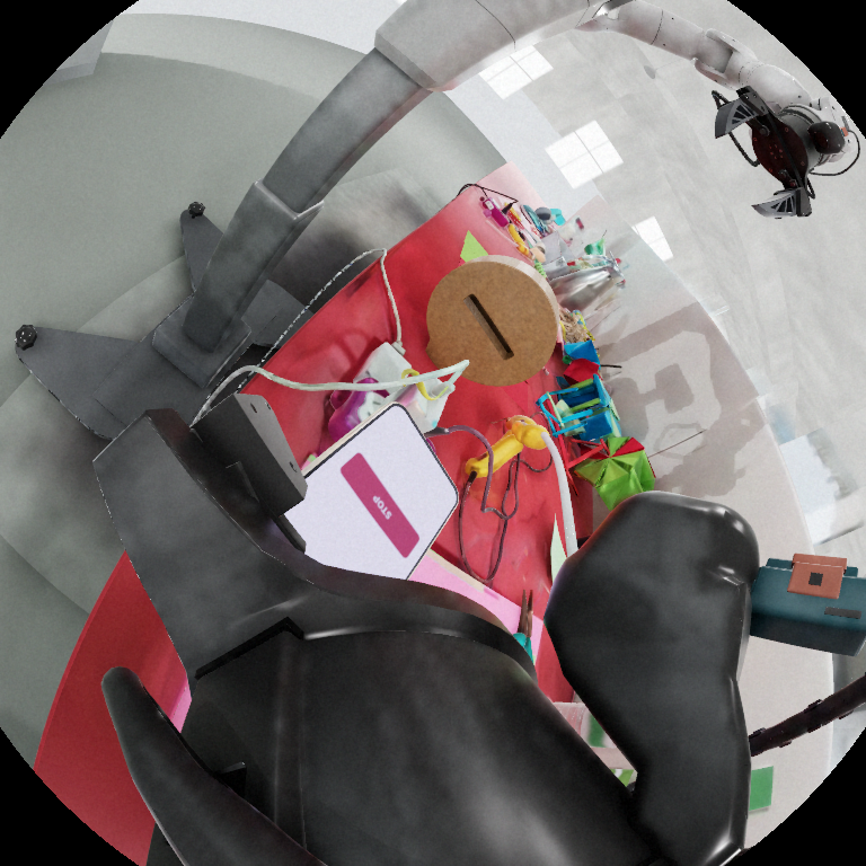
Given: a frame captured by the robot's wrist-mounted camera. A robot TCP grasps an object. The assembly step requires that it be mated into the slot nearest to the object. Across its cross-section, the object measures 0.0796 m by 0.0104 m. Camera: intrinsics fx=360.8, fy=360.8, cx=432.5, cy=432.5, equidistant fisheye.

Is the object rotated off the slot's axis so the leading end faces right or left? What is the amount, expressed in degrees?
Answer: right, 5°
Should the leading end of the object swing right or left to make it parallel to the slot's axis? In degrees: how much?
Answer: left, 5°
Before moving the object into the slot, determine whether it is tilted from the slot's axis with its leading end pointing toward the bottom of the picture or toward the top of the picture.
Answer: down
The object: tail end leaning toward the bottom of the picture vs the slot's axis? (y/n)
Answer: no
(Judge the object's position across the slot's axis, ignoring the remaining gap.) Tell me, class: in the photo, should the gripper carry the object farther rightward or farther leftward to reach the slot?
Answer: It should carry it farther leftward.
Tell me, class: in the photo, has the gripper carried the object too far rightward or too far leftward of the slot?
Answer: It has carried it too far rightward.
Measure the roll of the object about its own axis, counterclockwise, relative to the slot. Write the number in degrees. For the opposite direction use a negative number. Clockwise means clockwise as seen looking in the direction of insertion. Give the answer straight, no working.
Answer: -1
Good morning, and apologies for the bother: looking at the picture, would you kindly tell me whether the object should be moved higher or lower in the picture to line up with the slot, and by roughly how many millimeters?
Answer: Higher, by 5 mm
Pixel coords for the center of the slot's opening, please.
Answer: (489, 327)
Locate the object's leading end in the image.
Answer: (427, 450)
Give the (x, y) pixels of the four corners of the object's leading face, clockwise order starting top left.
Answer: (394, 407), (404, 402), (459, 490), (448, 493)
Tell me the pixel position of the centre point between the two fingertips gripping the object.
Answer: (333, 556)
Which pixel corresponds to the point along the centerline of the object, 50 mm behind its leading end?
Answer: (385, 497)
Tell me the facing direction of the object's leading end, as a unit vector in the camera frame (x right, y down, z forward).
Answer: [0.44, -0.48, 0.76]
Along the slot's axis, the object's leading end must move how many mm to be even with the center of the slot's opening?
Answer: Hard to tell at this size: probably 171 to 213 mm. A closer look would help.
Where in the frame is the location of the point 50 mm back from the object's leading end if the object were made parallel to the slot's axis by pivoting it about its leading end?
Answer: (393, 506)
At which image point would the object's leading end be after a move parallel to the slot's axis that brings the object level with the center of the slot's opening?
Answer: (497, 333)
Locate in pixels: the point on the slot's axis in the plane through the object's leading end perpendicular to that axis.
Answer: (413, 440)
